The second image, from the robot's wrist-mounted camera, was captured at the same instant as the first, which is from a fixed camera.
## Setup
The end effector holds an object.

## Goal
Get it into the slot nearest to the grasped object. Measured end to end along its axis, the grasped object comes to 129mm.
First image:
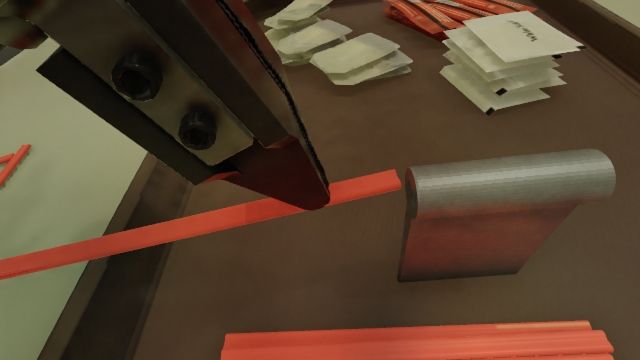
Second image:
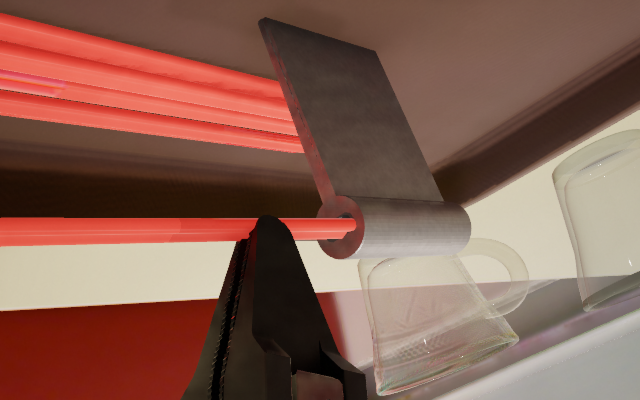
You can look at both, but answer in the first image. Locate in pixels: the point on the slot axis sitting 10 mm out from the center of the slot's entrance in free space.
[373, 196]
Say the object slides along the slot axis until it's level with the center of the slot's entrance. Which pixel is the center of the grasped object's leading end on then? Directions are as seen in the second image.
[354, 228]
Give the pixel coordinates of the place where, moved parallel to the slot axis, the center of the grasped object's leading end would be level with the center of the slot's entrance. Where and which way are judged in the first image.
[408, 177]
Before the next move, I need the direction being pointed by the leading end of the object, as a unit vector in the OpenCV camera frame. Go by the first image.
[0.97, -0.22, -0.02]
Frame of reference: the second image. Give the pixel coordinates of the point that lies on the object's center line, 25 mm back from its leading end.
[253, 229]
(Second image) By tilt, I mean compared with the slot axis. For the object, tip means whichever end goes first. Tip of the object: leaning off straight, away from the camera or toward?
Toward
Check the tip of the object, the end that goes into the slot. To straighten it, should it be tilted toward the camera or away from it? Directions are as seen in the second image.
Away from it
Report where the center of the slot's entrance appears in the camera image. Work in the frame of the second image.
[339, 227]
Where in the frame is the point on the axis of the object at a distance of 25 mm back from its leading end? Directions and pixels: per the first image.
[309, 199]
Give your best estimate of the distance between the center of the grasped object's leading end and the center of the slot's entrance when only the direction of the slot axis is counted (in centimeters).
0.3
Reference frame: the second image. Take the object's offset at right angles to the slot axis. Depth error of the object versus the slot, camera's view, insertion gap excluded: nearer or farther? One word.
nearer
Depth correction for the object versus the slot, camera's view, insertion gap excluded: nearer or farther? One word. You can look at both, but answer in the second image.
farther
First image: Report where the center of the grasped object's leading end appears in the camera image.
[397, 178]
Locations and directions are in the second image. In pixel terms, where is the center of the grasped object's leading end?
[346, 228]
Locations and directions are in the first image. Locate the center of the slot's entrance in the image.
[410, 193]
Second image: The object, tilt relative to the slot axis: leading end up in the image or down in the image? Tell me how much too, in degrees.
1° up
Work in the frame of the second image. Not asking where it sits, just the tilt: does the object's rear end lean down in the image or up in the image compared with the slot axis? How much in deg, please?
1° down
